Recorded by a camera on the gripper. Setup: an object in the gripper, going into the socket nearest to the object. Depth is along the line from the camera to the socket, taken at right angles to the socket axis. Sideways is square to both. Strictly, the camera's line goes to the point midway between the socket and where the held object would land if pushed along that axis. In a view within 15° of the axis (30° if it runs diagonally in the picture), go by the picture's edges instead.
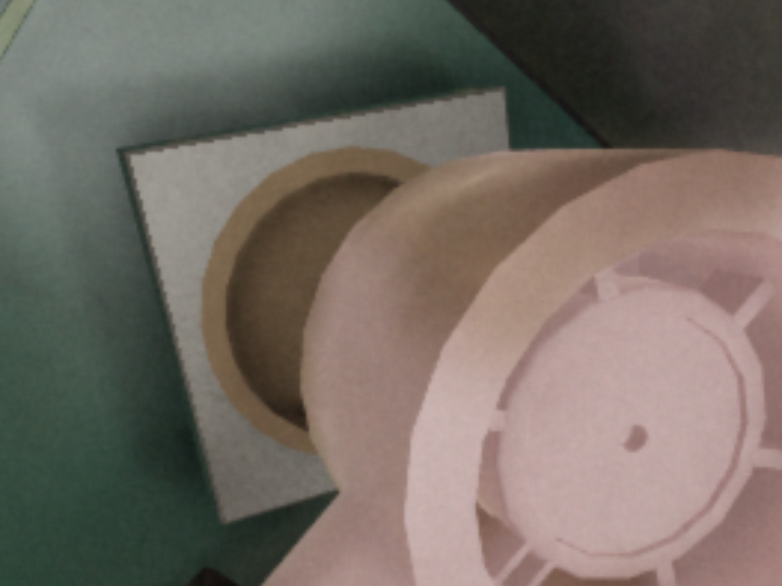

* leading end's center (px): (500, 364)
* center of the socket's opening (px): (359, 311)
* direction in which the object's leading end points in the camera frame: [-0.32, -0.30, 0.90]
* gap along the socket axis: 93 mm
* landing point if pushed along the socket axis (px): (326, 269)
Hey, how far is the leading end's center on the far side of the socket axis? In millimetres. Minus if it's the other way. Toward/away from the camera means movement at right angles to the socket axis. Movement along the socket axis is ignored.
-12
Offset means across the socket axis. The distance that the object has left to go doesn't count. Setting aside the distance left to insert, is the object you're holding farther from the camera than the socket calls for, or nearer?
Nearer
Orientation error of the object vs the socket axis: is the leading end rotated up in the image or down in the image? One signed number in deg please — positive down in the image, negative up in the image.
0
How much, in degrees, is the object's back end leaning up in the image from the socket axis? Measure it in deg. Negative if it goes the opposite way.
0
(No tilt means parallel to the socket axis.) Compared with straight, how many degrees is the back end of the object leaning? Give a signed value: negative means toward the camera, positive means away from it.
-3°
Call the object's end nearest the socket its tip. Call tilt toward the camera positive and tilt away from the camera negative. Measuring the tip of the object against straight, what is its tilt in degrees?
-3°
